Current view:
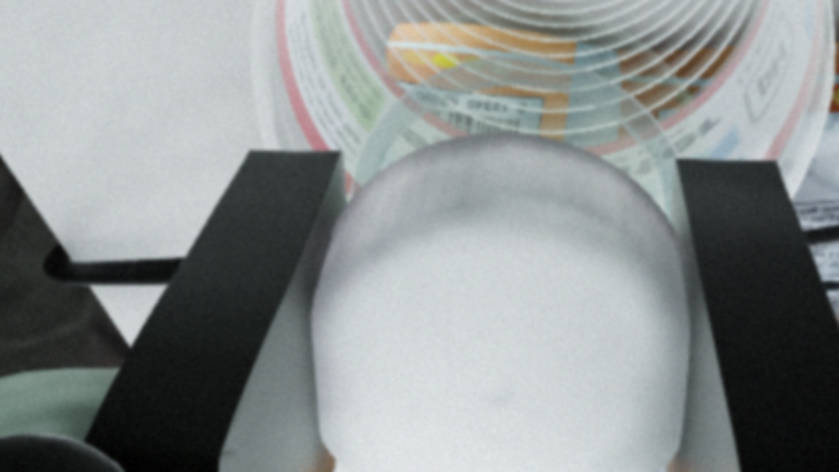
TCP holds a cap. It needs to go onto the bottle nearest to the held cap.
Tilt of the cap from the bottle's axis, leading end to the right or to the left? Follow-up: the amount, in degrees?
2° left

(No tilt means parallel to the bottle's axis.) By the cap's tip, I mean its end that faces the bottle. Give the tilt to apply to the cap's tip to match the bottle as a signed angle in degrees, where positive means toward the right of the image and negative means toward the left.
+2°

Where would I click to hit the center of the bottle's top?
(516, 223)

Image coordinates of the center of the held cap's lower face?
(501, 301)

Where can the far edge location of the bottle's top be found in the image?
(498, 363)

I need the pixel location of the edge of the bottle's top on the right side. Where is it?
(688, 245)

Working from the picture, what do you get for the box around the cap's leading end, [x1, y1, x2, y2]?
[320, 132, 689, 446]

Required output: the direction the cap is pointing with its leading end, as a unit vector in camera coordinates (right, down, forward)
[0.10, -0.49, 0.87]

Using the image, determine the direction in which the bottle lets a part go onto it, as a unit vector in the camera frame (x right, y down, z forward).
[0.14, -0.48, 0.87]

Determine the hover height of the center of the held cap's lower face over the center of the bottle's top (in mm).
11.7

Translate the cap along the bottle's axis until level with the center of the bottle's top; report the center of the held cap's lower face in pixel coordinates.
(511, 226)

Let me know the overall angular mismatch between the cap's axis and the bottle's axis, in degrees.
2
